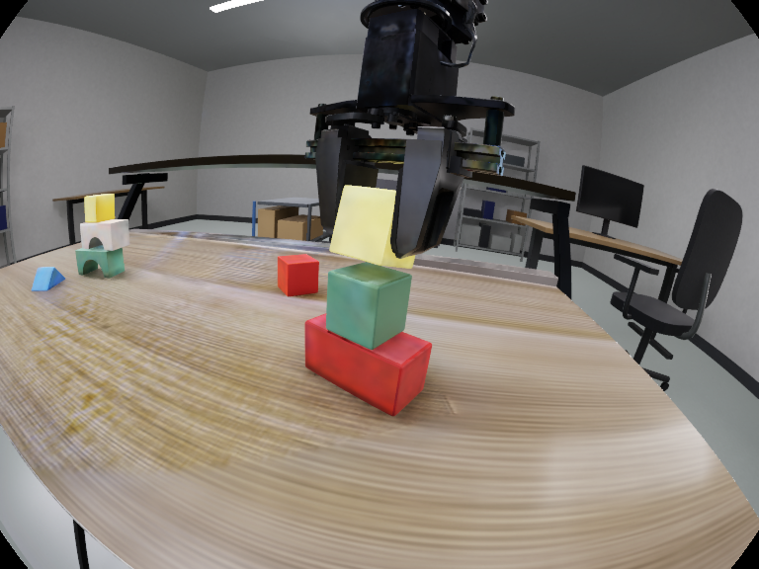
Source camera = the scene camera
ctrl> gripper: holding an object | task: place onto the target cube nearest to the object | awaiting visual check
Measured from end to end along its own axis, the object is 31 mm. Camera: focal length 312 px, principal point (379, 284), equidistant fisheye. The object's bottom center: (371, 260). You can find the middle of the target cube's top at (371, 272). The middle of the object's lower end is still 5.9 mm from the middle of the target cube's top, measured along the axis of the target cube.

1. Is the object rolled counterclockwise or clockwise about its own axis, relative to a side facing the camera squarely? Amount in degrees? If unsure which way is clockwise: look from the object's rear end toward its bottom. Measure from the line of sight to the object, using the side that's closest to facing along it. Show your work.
Across its bottom, its midline runs from (347, 253) to (398, 267)
Square to the camera, that would run from (341, 253) to (402, 267)
So it's rolled about 33° clockwise
Answer: Clockwise, 33°
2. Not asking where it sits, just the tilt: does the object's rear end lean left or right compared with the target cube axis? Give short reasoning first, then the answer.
Bottom at (371, 260)
30 mm back along its center line: (386, 196)
If it were straight, that would be at (378, 194)
The difference has a component of 8.7 px right
At about 2.23 px/mm, that's 8.7 / 2.23 = 3.9 mm
Its rear end leans asin(3.9 / 30) = 7° that way, so its bottom points left
Answer: Right
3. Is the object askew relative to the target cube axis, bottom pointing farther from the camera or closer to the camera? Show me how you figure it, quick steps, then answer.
If it were straight, the object would be seen about 76° from end-on
It's seen about 86° from end-on
Its rear end leans 86 - 76 = 10° farther from the camera, so its bottom points closer to the camera
Answer: Closer
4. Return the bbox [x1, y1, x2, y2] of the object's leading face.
[328, 251, 412, 269]
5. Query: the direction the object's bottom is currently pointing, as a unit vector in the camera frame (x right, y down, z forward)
[-0.22, 0.96, 0.14]
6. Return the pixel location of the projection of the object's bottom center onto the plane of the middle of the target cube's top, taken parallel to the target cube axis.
(370, 272)
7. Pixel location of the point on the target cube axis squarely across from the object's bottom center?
(372, 260)
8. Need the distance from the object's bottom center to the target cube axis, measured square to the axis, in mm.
0.7 mm
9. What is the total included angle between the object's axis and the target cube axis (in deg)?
13°
